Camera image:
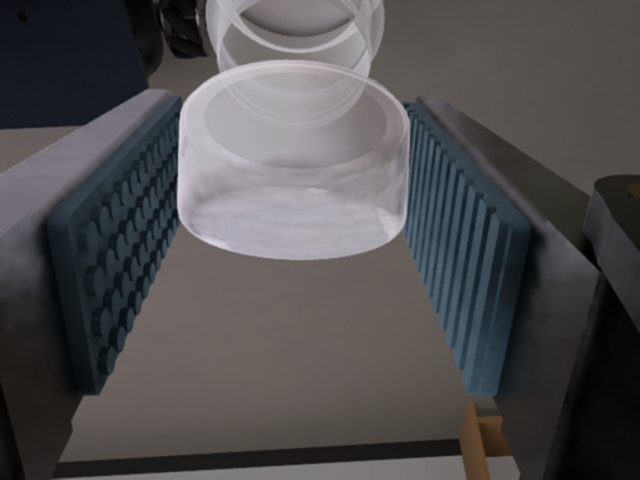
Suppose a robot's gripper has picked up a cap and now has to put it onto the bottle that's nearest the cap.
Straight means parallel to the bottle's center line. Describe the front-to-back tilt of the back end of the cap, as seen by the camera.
Leaning away from the camera

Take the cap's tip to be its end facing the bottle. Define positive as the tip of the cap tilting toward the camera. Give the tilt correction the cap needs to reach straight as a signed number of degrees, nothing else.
-23

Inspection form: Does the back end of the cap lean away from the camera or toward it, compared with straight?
The back end leans 23° away from the camera.
